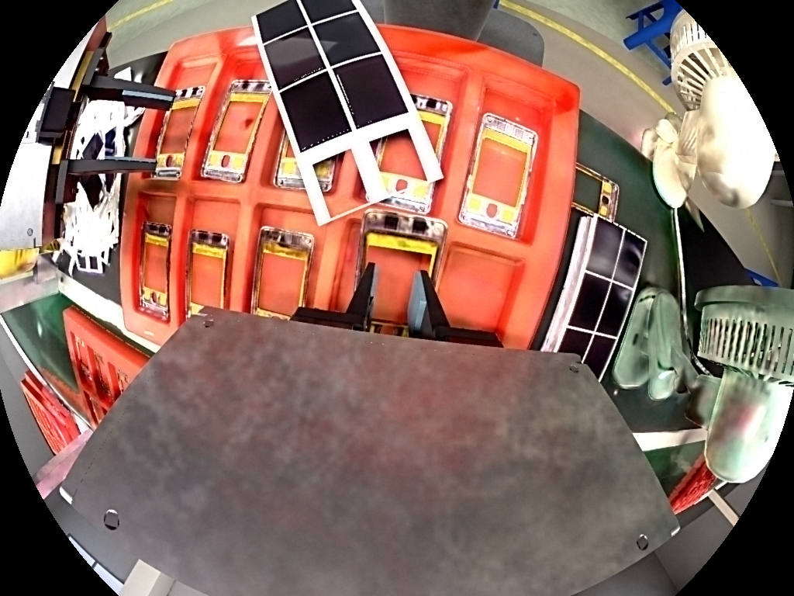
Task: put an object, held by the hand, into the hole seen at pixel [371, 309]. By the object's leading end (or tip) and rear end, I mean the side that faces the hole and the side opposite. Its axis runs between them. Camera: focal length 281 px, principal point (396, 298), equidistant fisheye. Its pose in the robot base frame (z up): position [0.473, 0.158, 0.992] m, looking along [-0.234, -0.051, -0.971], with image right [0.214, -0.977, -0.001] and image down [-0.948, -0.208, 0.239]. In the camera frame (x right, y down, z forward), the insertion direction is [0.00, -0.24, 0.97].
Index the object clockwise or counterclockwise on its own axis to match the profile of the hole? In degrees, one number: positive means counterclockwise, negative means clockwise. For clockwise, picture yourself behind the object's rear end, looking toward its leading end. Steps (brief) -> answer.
Across its leading end, its midline runs from (354, 284) to (432, 295)
Matched to the hole, that would run from (355, 281) to (431, 297)
So it's rolled about 3° counterclockwise
=> -3

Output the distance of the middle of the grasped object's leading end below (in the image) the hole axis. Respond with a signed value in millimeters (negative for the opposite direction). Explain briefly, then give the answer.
Leading end at (393, 289), hole at (371, 309)
Gap along the axis ≈ 29.4 mm
Pushed straight in, it lands at (394, 281)
Its miss has a component of 28.9 px up in the image
Scale that way ≈ 1.33 px/mm
Offset = 28.9 / 1.33 = 21.7 mm
=> -21.7

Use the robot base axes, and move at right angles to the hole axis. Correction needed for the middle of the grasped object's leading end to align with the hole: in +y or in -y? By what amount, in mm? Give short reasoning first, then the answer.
Move right ≈ -17.0 mm, along [0.21, -0.98, 0.00]
Move down in the image ≈ 21.8 mm, along [-0.98, -0.21, 0.00]
y: -17.0 × -0.98 + 21.8 × -0.21 = 12.1 mm
=> +y, 12.1 mm

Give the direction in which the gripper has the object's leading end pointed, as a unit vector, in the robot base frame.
[0.18, 0.06, -0.98]

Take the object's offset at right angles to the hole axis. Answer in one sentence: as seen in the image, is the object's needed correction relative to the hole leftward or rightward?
Its needed correction is leftward.

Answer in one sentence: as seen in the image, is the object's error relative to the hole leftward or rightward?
Its error is rightward.

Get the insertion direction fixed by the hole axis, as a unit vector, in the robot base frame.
[0.00, 0.00, -1.00]

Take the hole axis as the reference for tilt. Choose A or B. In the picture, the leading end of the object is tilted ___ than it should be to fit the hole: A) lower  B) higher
B

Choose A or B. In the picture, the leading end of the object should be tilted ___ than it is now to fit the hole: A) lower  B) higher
A

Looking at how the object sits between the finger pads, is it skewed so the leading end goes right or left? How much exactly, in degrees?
Hard to tell from this view: somewhere between 27° left and 3° right. A closer look or another angle would help.

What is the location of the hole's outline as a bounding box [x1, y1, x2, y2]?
[320, 216, 433, 389]

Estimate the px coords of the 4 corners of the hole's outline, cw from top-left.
(345, 216), (433, 235), (395, 389), (320, 373)

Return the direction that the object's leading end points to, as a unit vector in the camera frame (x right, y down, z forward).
[-0.01, -0.42, 0.91]
